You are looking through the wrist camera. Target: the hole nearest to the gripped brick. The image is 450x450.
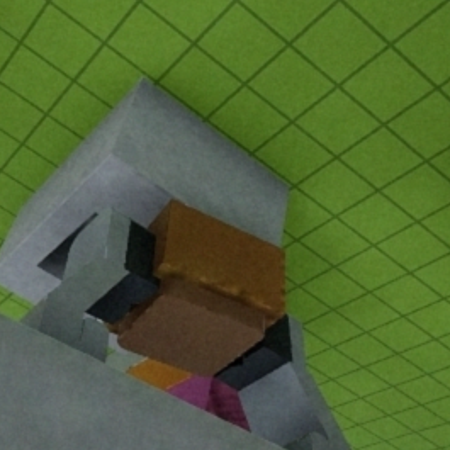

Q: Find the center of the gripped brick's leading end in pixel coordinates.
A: [196, 258]
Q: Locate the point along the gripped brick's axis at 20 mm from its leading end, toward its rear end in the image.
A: [190, 325]
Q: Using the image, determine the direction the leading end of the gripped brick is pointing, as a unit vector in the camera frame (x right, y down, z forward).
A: [0.08, -0.76, 0.65]
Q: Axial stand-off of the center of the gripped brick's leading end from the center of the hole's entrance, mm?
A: 4 mm
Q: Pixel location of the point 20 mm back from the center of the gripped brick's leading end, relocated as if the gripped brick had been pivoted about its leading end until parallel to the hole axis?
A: [179, 324]
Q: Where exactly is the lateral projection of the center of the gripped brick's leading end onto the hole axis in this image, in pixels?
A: [111, 283]
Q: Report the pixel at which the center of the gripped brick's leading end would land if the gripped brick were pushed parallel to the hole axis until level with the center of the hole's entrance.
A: [199, 247]
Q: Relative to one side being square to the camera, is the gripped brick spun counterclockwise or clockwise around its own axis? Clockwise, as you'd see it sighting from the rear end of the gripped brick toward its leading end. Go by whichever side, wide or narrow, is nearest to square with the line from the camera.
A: Clockwise
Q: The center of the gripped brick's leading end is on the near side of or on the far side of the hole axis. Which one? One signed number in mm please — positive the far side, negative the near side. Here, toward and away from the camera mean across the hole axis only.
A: -21
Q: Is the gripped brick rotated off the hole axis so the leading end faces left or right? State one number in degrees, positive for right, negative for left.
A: -7
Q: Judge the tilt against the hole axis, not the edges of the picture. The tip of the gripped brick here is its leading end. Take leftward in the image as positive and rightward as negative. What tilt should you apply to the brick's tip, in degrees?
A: -7°
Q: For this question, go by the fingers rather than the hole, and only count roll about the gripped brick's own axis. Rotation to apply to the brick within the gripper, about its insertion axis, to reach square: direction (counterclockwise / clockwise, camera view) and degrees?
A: clockwise, 10°
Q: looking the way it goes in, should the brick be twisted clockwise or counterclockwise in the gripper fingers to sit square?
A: clockwise
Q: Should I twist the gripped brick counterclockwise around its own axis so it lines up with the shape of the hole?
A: No
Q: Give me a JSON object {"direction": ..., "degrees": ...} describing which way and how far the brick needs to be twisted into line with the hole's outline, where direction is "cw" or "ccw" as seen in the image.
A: {"direction": "cw", "degrees": 7}
